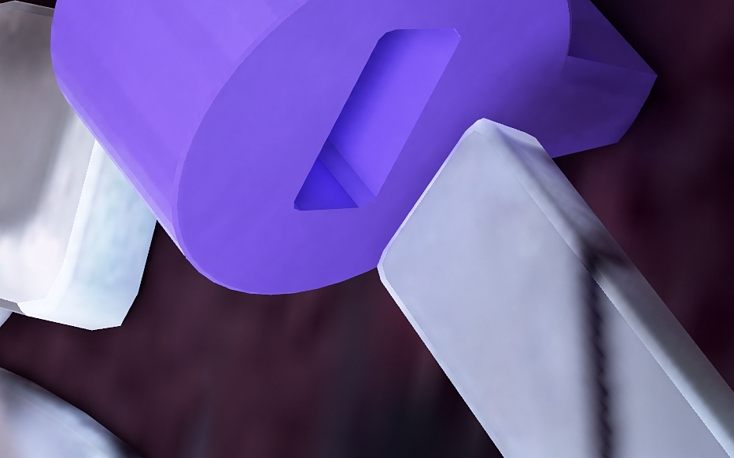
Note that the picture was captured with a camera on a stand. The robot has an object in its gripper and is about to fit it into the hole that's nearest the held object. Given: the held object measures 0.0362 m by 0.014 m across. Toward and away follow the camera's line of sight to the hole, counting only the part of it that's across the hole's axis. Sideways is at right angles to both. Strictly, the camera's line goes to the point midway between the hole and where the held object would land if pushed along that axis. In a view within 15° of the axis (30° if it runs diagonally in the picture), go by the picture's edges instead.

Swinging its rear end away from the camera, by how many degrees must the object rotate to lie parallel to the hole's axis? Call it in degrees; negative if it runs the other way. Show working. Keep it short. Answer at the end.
If it were straight, the object would be seen about 57° from end-on
It's seen about 46° from end-on
Its rear end leans 57 - 46 = 11° towards the camera, so its leading end points away from the camera
Answer: 11
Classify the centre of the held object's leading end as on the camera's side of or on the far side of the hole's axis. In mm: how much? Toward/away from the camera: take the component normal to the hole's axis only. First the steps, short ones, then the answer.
Leading end at [448, 197], hole at [377, 120]
Gap along the axis ≈ 19.5 mm
Pushed straight in, it lands at [390, 127]
Its miss has a component of 14.2 px away from the camera
Scale that way ≈ 3.13 px/mm
Offset = 14.2 / 3.13 = 4.5 mm
Answer: Far side, 4.5 mm
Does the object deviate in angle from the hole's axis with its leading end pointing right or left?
Right
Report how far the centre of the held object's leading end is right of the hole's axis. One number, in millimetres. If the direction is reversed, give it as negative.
1.1
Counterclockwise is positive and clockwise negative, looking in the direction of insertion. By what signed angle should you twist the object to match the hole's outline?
+12°
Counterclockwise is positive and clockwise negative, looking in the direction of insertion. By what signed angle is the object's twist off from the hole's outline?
-12°
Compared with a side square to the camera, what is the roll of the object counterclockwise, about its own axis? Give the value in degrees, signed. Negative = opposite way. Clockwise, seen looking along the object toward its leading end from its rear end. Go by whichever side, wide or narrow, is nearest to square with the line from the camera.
26
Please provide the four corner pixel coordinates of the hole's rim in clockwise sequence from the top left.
[383, 29], [466, 28], [370, 207], [288, 211]
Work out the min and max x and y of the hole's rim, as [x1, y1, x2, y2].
[288, 28, 466, 211]
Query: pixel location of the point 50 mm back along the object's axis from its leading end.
[574, 368]
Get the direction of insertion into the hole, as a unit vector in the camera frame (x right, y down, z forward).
[-0.51, -0.64, 0.58]
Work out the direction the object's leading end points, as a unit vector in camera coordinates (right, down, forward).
[-0.39, -0.57, 0.73]
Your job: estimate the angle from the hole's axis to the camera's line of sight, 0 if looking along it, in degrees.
56°
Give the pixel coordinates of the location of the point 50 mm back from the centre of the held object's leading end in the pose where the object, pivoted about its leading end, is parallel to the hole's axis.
[606, 387]
